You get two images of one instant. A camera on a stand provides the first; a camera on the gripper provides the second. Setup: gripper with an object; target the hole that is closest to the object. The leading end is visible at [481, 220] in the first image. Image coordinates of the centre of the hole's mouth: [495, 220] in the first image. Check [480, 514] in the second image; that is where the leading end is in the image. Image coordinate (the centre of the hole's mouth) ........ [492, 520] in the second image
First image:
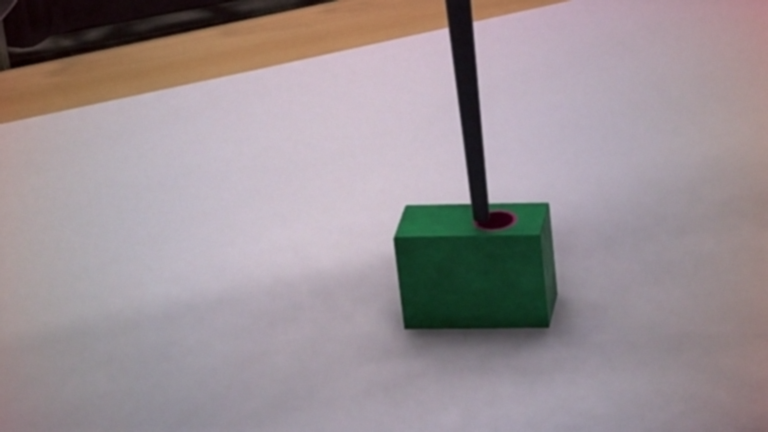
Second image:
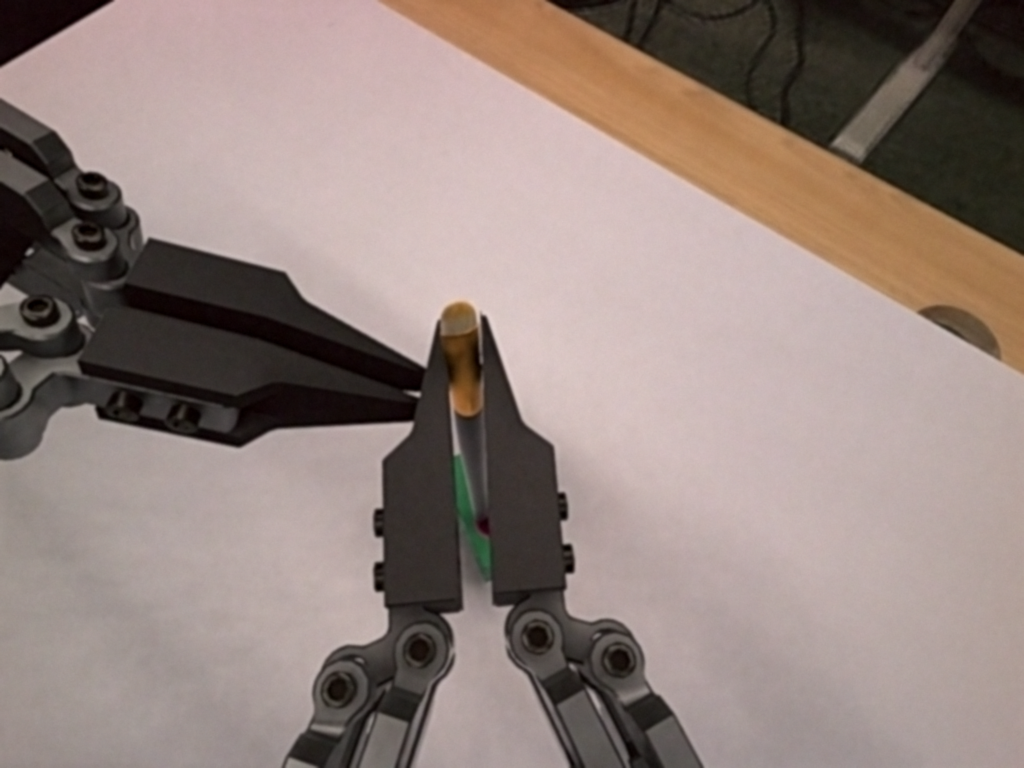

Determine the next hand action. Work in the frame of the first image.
Shift the object 4 mm right and 2 mm farther from the camera. Then guide it straight in.
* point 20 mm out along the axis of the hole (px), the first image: [489, 163]
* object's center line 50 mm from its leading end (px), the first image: [466, 76]
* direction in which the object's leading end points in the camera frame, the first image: [0.11, 0.88, 0.46]
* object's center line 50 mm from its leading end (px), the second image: [476, 475]
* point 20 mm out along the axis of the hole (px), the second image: [491, 507]
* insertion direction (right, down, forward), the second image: [-0.02, 0.44, 0.90]
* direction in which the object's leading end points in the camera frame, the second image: [-0.02, 0.43, 0.90]
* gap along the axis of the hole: 2 mm
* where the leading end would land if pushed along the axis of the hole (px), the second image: [480, 515]
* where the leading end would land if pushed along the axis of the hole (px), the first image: [482, 225]
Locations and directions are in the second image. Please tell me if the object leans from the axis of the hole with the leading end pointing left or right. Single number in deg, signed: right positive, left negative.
1
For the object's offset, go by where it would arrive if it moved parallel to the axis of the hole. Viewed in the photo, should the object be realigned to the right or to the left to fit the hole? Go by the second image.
Right
